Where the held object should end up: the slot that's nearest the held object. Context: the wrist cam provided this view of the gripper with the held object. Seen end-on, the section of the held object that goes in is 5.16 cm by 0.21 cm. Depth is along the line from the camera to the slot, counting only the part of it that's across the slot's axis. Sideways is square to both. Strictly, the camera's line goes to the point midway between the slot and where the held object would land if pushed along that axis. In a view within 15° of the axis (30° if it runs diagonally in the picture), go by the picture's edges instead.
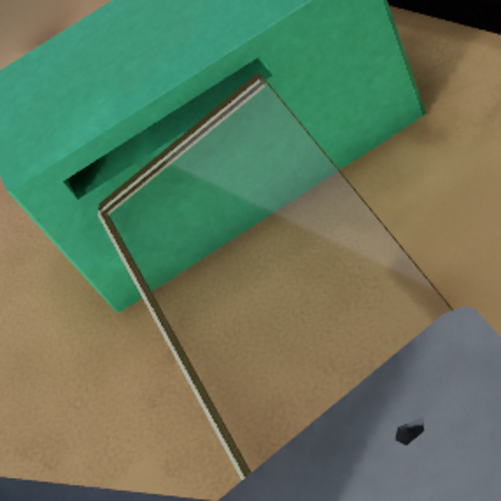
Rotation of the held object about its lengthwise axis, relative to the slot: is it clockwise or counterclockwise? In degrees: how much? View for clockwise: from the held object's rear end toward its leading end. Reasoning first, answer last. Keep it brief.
Across its leading end, its midline runs from (99, 207) to (258, 71)
Matched to the slot, that would run from (88, 197) to (266, 84)
So it's rolled about 11° counterclockwise
So: Counterclockwise, 11°
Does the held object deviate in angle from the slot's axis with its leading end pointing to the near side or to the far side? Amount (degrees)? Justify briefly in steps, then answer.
If it were straight, the held object would be seen about 37° from end-on
It's seen about 44° from end-on
Its rear end leans 44 - 37 = 7° to the far side, so its leading end points to the near side
So: Near side, 7°
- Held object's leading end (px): (177, 140)
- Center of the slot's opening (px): (169, 127)
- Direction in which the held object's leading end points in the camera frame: [-0.49, -0.69, 0.53]
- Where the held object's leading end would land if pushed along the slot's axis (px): (169, 128)
